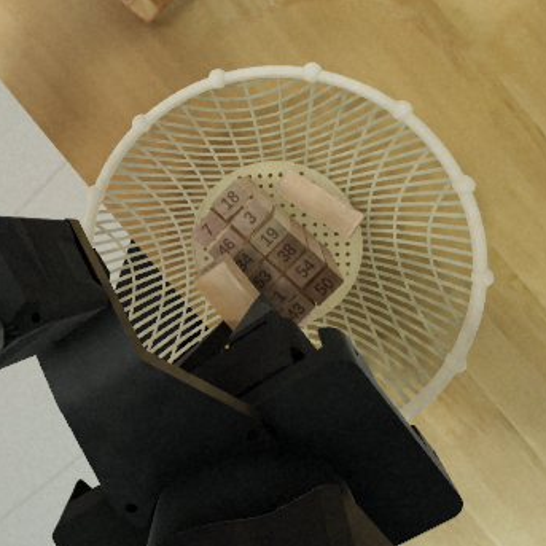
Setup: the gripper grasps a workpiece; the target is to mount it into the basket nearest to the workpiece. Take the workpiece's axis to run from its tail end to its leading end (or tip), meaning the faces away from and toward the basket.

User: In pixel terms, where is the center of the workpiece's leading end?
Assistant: (245, 304)

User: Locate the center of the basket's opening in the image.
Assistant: (269, 276)

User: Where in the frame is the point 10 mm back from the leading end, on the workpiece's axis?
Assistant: (245, 313)

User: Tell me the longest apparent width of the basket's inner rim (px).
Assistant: 396

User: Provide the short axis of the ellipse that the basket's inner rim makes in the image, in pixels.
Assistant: 377

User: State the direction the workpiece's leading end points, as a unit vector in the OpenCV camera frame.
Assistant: [0.02, -0.21, 0.98]

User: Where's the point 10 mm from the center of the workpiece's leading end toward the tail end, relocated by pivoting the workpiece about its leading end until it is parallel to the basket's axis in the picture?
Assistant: (243, 311)

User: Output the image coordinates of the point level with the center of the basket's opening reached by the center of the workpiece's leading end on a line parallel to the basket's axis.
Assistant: (247, 298)

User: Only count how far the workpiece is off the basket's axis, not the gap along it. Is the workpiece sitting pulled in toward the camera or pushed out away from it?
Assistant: Pushed out away from the camera, 17 mm.

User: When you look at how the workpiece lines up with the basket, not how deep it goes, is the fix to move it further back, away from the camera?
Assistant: No

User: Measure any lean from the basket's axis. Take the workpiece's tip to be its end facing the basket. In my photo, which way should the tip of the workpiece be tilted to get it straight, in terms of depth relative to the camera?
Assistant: Away from the camera

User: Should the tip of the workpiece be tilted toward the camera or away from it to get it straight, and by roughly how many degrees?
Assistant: Away from the camera, 4°

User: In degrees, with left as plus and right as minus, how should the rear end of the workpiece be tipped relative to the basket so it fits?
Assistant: +7°

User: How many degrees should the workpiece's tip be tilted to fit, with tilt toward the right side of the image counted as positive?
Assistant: 7°
